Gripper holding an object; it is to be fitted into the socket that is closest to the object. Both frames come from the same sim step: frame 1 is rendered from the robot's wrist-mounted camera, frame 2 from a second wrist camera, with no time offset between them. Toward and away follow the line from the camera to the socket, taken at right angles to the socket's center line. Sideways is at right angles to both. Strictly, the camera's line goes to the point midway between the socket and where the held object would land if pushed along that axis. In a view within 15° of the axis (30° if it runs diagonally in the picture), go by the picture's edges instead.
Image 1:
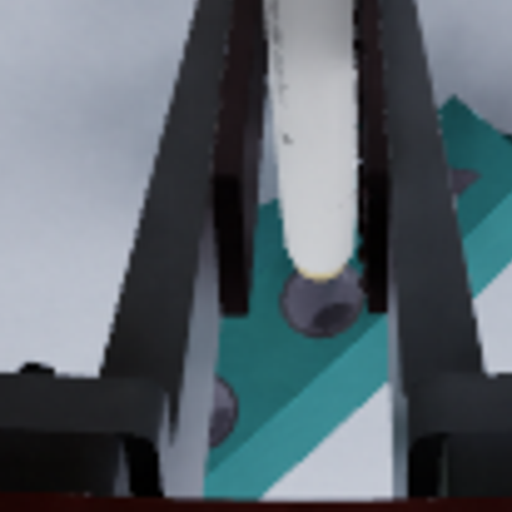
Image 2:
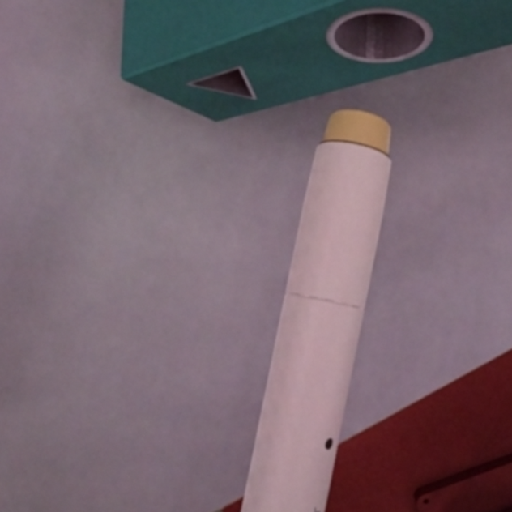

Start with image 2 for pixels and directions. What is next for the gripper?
Tilt the object's back end 10° right and 2° toward the camera, pivoting on its leading end. Shift the object 0.2 cm right and 0.3 cm toward the camera. Then slide it straight in.
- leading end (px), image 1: (320, 257)
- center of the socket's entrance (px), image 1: (322, 298)
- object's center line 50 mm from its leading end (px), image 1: (314, 106)
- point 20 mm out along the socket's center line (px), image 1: (300, 257)
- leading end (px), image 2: (360, 120)
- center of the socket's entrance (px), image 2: (379, 37)
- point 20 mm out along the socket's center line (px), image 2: (376, 170)
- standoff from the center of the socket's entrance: 1.1 cm
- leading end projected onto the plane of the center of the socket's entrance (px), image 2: (362, 47)
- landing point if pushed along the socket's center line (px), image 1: (332, 280)
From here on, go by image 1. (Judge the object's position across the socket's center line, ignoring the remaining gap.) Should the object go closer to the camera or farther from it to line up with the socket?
Closer
